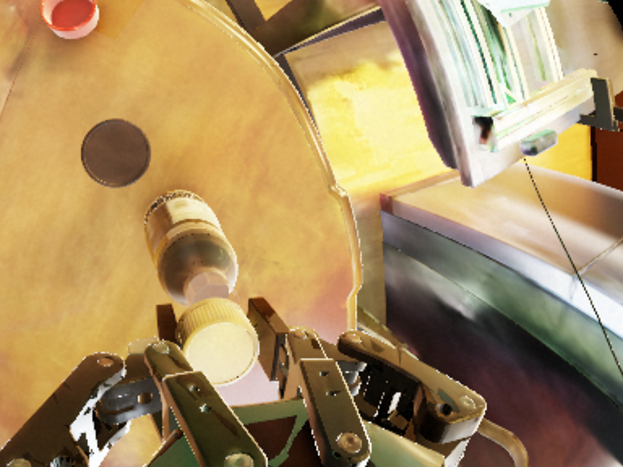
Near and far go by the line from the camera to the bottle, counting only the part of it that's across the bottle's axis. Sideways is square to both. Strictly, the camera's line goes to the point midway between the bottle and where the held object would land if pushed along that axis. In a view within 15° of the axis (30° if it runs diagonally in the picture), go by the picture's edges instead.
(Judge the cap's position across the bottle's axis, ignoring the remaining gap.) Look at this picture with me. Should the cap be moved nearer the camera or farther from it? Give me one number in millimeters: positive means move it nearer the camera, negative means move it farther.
-7.8 mm
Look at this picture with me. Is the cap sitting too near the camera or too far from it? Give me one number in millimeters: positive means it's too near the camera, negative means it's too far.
+7.8 mm
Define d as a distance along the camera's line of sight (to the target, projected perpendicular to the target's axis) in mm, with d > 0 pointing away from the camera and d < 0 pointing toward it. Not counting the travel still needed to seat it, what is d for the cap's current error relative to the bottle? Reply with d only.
-7.8
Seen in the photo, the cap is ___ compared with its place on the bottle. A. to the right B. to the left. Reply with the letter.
B
